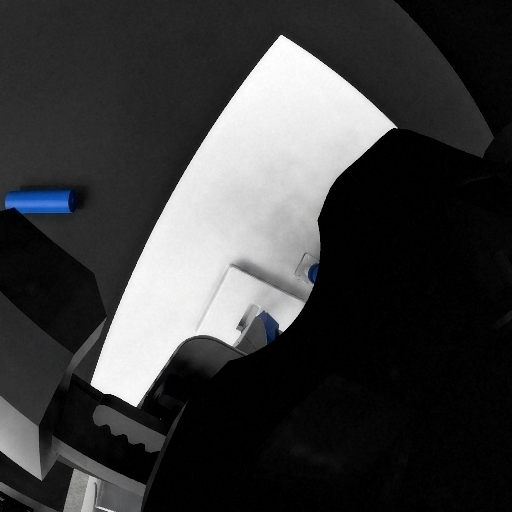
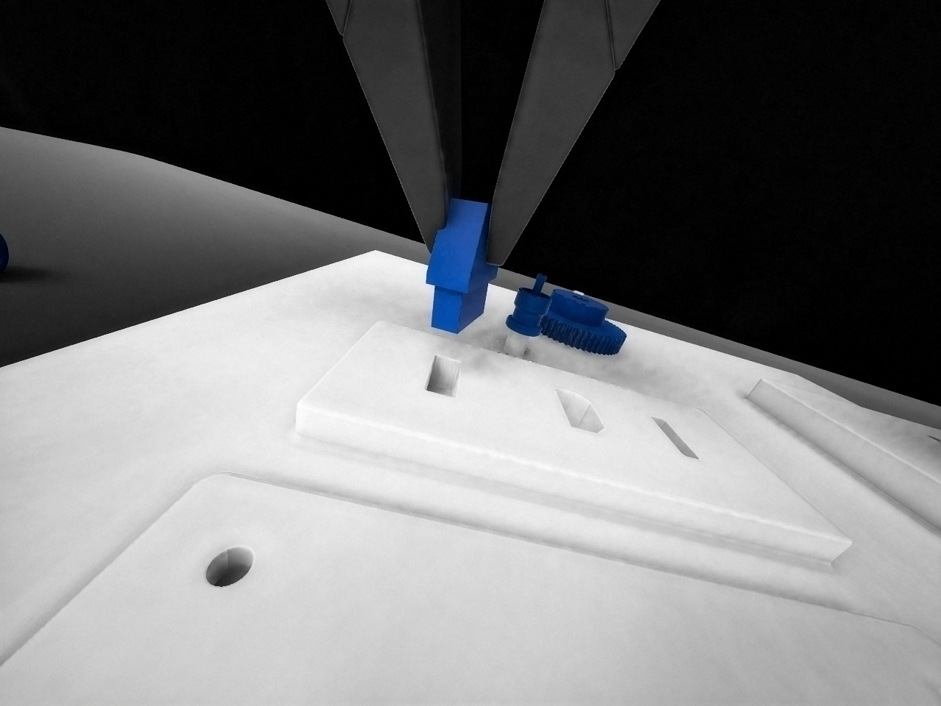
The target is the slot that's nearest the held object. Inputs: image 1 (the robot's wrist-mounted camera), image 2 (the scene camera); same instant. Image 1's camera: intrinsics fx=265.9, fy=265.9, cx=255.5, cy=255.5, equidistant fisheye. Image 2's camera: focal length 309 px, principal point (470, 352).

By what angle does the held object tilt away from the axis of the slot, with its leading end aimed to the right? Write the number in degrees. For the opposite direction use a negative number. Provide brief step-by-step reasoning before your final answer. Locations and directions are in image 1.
Leading end at (255, 324)
10 mm back along its center line: (258, 331)
If it were straight, that would be at (260, 331)
The difference has a component of 2.4 px to the left
At about 1.81 px/mm, that's 2.4 / 1.81 = 1.3 mm
Its tail end leans asin(1.3 / 10) = 7° that way, so its leading end points to the right
So: 7
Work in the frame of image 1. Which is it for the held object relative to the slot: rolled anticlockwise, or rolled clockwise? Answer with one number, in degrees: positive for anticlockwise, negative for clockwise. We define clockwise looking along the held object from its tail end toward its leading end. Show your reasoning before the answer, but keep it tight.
Across its leading end, its midline runs from (244, 334) to (267, 313)
Matched to the slot, that would run from (248, 337) to (263, 310)
So it's rolled about 18° clockwise
So: -18
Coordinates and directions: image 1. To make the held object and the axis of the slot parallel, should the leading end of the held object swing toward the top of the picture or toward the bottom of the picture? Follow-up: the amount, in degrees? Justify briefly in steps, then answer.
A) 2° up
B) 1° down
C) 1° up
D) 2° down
Leading end at (255, 324)
10 mm back along its center line: (258, 331)
If it were straight, that would be at (260, 331)
The difference has a component of 0.7 px toward the top of the picture
At about 1.66 px/mm, that's 0.7 / 1.66 = 0.4 mm
Its tail end leans asin(0.4 / 10) = 2° that way, so its leading end points toward the bottom of the picture
So: A
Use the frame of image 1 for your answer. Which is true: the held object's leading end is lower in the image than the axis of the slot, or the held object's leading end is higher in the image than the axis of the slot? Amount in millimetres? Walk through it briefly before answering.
Leading end at (255, 324), slot at (248, 318)
Gap along the axis ≈ 14.5 mm
Pushed straight in, it lands at (249, 315)
Its miss has a component of 2.8 px toward the top of the picture
Scale that way ≈ 1.48 px/mm
Offset = 2.8 / 1.48 = 1.9 mm
So: higher, 1.9 mm
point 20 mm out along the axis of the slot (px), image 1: (257, 331)
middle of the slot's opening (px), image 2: (444, 373)
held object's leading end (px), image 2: (459, 319)
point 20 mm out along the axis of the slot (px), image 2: (465, 300)
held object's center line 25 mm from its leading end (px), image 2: (474, 207)
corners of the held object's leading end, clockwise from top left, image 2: (430, 326), (461, 307), (483, 313), (457, 334)
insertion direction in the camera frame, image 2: [-0.27, 0.88, 0.39]
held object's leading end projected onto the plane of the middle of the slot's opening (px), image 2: (445, 369)
